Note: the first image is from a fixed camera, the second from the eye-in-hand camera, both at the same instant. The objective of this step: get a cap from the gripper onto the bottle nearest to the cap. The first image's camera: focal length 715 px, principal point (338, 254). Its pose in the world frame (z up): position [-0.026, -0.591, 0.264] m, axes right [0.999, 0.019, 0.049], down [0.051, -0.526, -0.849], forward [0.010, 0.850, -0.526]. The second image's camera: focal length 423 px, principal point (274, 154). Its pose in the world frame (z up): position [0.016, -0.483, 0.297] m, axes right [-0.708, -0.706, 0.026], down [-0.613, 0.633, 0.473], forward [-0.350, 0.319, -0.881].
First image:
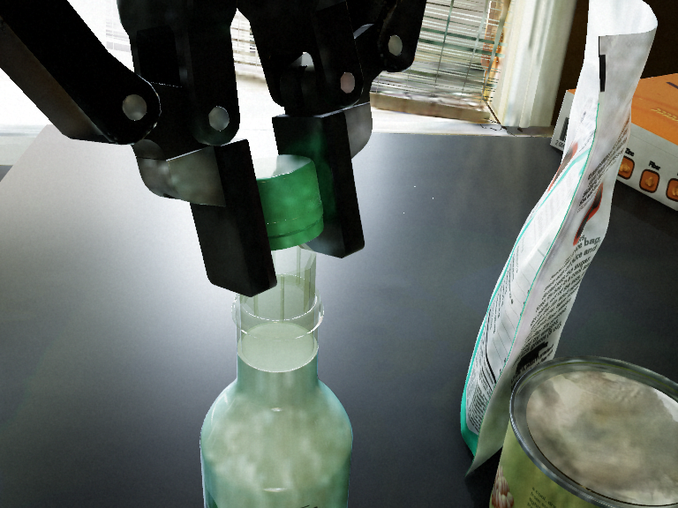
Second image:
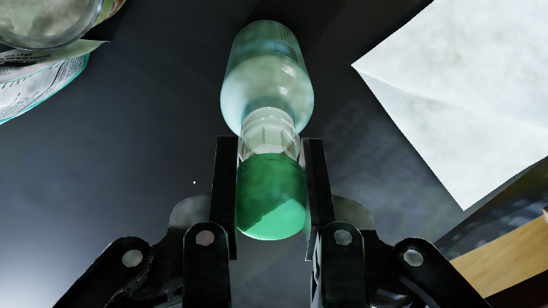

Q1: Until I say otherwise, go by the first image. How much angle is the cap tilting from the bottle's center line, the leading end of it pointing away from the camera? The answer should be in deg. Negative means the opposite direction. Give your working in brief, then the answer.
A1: If it were straight, the cap would be seen about 60° from end-on
It's seen about 71° from end-on
Its back end leans 71 - 60 = 11° farther from the camera, so its leading end points closer to the camera
=> -11
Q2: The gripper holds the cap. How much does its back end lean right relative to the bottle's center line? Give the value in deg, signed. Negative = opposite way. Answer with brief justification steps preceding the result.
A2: Leading end at (277, 234)
10 mm back along its center line: (270, 198)
If it were straight, that would be at (277, 200)
The difference has a component of 6.5 px left
At about 3.89 px/mm, that's 6.5 / 3.89 = 1.7 mm
Its back end leans asin(1.7 / 10) = 10° that way, so its leading end points right
=> -10
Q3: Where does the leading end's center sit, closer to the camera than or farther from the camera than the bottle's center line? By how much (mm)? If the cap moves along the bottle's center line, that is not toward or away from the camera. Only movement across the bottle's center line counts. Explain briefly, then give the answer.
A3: The first image: leading end at (277, 234), bottle at (278, 255)
The second image: leading end at (269, 178), bottle at (269, 167)
Let g be the gap along the axis, d the offset away from the first image's camera, and s the offset to the right in the first image
s ≈ -0.3 mm
In the first image it looks 5.7 mm out along the axis: 0.85 g + 0.53 d = 5.7
In the second image it looks -0.2 mm across the axis (right is positive): -0.66 d - 0.75 s = -0.2
Solving: g = 6.3 mm, d = 0.6 mm
=> Farther, 0.6 mm
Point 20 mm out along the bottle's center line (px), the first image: (278, 188)
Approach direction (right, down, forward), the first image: [-0.05, 0.85, 0.53]
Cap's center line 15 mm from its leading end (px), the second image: (270, 210)
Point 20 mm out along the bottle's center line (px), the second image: (270, 198)
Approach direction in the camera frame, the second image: [-0.03, -0.47, 0.88]
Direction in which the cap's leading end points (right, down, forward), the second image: [-0.03, -0.68, 0.73]
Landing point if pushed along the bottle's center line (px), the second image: (269, 169)
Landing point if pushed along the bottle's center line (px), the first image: (276, 254)
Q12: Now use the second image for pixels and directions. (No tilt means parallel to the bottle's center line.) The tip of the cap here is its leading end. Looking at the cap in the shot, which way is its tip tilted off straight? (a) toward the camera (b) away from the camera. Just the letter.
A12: a
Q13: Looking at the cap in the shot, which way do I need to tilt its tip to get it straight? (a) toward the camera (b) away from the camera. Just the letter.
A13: b
